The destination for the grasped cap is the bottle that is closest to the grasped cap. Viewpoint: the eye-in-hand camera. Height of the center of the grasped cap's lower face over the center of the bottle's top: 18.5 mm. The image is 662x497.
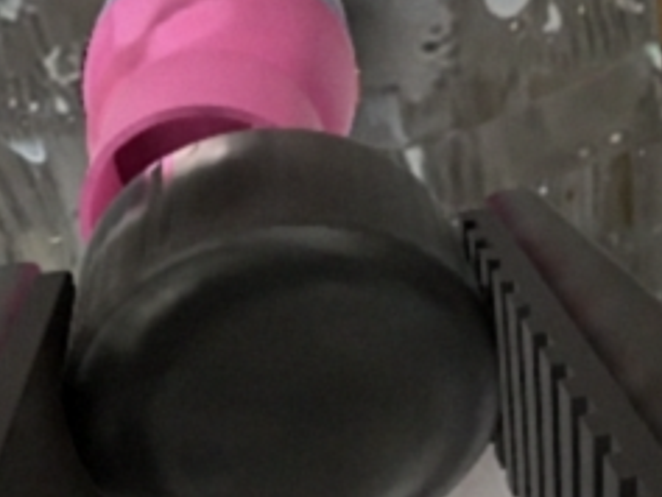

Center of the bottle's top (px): (206, 222)
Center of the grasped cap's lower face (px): (272, 300)
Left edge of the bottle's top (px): (77, 215)
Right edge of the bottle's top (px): (336, 227)
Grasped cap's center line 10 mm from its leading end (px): (280, 366)
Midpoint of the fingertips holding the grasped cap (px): (279, 344)
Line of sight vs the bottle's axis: 30 degrees
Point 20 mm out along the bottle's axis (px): (196, 328)
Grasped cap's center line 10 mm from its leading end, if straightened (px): (274, 366)
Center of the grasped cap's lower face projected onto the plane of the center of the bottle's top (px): (270, 205)
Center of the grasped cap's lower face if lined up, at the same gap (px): (197, 319)
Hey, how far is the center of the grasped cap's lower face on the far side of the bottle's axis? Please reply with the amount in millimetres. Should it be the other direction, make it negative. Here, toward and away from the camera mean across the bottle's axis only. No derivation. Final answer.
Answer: -2.5
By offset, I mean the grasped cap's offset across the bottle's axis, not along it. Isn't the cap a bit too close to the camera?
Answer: Yes
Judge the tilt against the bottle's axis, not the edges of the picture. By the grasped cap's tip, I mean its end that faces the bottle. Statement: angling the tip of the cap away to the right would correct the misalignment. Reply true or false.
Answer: true
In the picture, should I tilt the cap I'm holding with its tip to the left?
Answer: No
